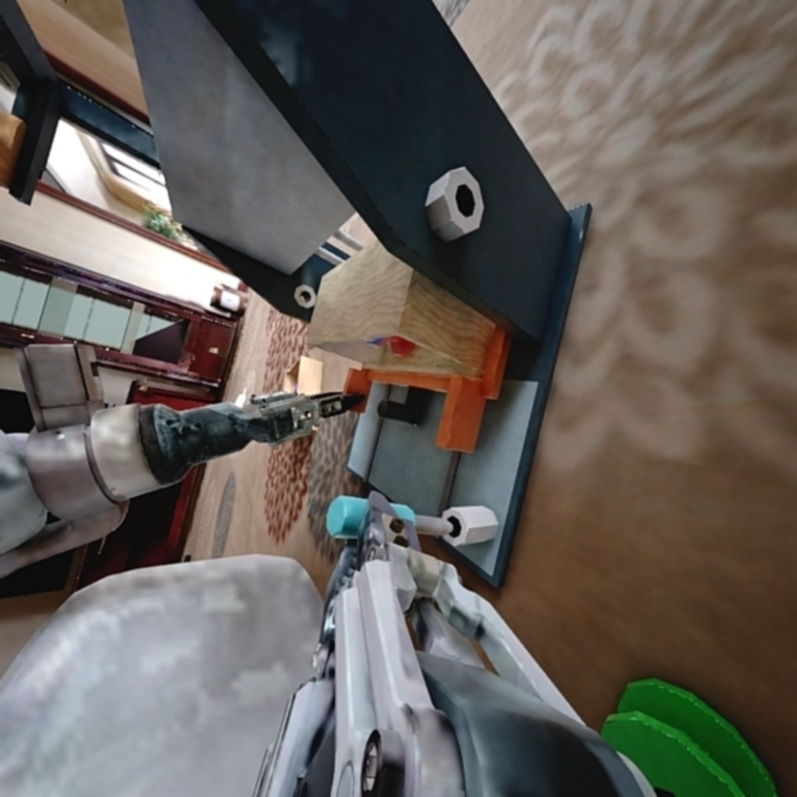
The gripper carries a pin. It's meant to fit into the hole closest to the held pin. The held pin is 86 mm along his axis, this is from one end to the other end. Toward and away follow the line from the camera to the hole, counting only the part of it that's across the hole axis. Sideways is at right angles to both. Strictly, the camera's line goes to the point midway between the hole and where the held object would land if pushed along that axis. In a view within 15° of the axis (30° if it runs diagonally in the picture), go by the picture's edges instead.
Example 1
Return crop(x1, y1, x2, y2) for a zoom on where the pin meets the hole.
crop(390, 460, 500, 570)
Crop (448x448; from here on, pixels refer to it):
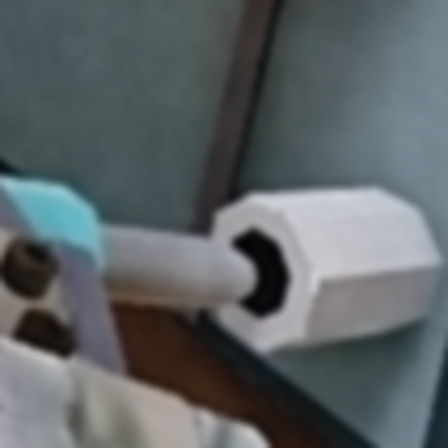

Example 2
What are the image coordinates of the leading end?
(244, 276)

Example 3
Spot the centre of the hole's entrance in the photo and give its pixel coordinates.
(257, 272)

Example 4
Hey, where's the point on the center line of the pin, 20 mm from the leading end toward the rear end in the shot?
(160, 268)

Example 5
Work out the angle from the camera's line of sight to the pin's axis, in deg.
39

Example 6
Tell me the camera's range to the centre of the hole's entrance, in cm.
20.3 cm

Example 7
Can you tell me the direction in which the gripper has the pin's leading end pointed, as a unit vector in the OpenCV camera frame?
[0.75, 0.34, 0.57]

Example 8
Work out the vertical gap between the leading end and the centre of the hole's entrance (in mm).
5.2

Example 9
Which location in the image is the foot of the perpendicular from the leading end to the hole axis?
(236, 275)

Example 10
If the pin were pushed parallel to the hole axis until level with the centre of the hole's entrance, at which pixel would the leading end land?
(265, 274)

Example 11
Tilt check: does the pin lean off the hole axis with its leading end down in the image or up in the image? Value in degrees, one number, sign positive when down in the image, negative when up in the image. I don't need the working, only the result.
7

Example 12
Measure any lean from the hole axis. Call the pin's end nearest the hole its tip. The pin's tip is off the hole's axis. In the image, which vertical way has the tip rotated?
Down

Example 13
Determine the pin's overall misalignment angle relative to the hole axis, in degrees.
8
